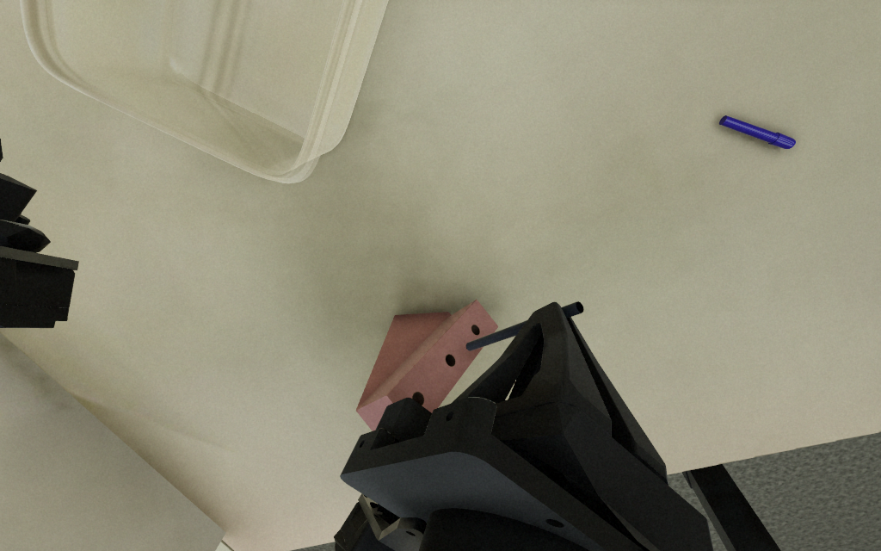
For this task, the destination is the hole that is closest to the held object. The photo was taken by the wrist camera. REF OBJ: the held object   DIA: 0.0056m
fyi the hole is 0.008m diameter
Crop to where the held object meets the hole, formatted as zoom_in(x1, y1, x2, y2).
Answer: zoom_in(420, 320, 520, 420)
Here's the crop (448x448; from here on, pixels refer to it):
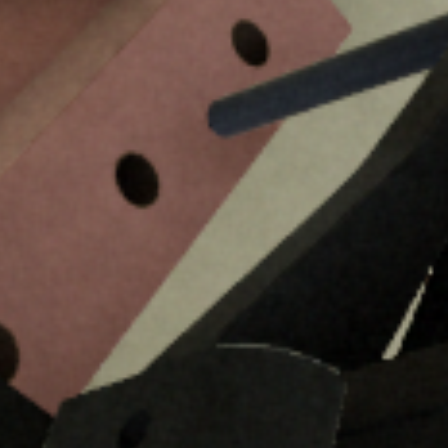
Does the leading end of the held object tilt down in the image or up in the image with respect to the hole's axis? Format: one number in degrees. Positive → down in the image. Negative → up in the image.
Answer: -5
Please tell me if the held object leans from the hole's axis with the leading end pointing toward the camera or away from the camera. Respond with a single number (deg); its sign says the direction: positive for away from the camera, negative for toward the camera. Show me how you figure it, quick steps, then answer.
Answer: Leading end at (221,118)
30 mm back along its center line: (367,66)
If it were straight, that would be at (372,41)
The difference has a component of 14.9 px toward the camera
At about 4.9 px/mm, that's 14.9 / 4.9 = 3.0 mm
Its tail end leans asin(3.0 / 30) = 6° that way, so its leading end points away from the camera
Answer: 6
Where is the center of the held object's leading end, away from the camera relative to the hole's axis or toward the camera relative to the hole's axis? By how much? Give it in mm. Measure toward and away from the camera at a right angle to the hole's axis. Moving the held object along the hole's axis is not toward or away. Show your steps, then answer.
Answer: Leading end at (221,118), hole at (137,179)
Gap along the axis ≈ 25.3 mm
Pushed straight in, it lands at (114,174)
Its miss has a component of 18.4 px toward the camera
Scale that way ≈ 4.92 px/mm
Offset = 18.4 / 4.92 = 3.7 mm
Answer: Toward, 3.7 mm
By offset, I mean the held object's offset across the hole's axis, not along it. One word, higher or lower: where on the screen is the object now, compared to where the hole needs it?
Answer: higher
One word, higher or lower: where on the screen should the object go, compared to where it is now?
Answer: lower
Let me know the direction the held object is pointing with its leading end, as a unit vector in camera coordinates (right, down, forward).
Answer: [-0.55, 0.37, 0.75]
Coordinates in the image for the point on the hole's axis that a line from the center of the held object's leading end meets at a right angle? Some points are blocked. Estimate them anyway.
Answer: (245,125)
